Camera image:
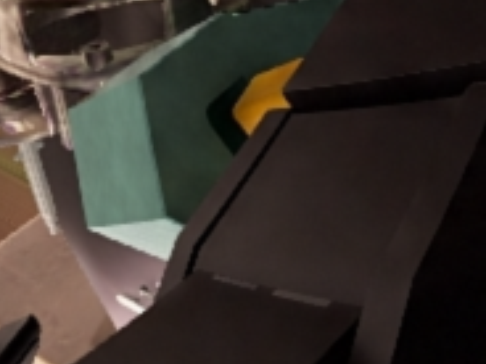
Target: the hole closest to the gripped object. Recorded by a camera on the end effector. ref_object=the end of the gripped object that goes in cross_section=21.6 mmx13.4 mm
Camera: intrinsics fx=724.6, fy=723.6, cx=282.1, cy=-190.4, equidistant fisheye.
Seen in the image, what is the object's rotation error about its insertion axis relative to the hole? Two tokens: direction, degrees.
anticlockwise 8
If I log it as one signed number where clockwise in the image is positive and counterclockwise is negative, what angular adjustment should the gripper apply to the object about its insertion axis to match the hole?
8°
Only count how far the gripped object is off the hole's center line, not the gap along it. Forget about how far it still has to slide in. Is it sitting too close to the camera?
No
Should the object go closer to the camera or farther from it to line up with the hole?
Closer
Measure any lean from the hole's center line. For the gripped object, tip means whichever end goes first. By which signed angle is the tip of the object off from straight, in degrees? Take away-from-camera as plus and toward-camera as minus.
-13°
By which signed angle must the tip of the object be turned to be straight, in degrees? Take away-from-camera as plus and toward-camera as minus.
+13°
